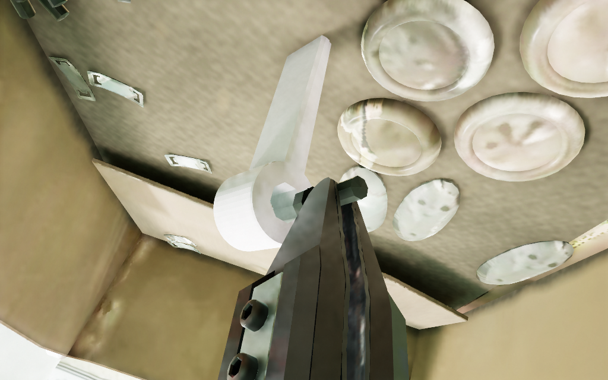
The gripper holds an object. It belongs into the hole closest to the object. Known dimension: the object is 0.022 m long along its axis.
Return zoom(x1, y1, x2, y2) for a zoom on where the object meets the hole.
zoom(260, 100, 450, 290)
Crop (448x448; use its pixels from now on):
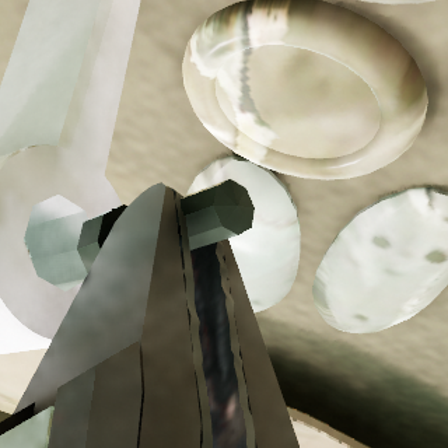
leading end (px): [108, 249]
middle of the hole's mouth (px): [62, 242]
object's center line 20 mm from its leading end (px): [224, 210]
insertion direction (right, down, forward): [-0.68, 0.18, 0.71]
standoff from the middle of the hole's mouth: 7.0 mm
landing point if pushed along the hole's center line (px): [69, 258]
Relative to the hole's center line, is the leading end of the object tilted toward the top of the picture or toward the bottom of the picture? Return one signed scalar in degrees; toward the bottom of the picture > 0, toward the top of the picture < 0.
+4
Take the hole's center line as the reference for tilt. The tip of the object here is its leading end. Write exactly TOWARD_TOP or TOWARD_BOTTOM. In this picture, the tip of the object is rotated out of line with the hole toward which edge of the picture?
TOWARD_BOTTOM
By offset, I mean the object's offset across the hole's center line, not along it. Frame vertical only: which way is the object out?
Toward the bottom
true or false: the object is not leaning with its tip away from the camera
false
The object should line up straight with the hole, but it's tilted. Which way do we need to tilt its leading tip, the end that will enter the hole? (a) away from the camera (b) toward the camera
b
